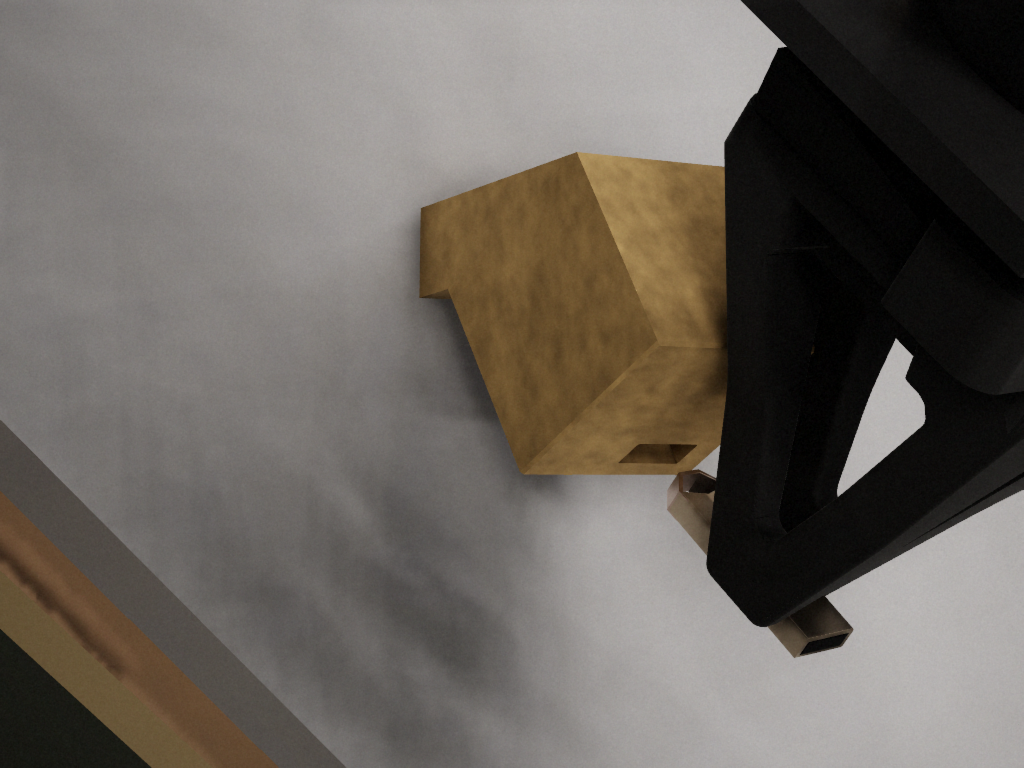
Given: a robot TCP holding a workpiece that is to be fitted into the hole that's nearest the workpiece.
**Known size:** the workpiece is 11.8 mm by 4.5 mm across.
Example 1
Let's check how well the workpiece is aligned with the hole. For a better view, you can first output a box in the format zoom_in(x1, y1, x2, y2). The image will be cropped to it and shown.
zoom_in(580, 300, 980, 700)
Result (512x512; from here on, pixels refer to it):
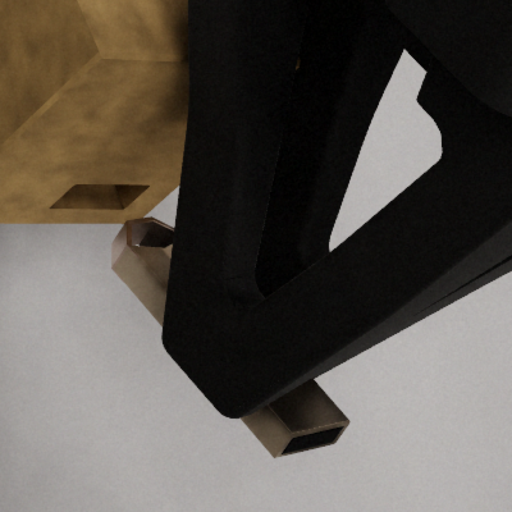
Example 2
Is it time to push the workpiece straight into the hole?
Not yet. Tilt the workpiece's back end 16.1° left and 3.9° to the far side, pivoting on its leading end. Move the workpiece 2 mm left and 2 mm to the near side. Then push it straight in.
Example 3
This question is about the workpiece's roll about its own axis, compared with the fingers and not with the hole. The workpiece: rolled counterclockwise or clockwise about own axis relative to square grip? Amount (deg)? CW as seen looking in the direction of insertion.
Counterclockwise, 0.2°
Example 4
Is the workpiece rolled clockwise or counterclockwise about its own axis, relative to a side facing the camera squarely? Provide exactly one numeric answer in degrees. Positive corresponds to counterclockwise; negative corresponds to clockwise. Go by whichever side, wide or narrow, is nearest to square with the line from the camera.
34.7
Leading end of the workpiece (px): (131, 230)
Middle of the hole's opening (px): (100, 197)
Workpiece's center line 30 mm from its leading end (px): (275, 397)
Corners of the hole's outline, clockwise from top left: (48, 209), (75, 184), (151, 185), (124, 209)
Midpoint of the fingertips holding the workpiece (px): (228, 367)
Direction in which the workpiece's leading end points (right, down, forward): [-0.56, -0.67, 0.48]
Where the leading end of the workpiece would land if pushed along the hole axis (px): (116, 195)
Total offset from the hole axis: 3 mm
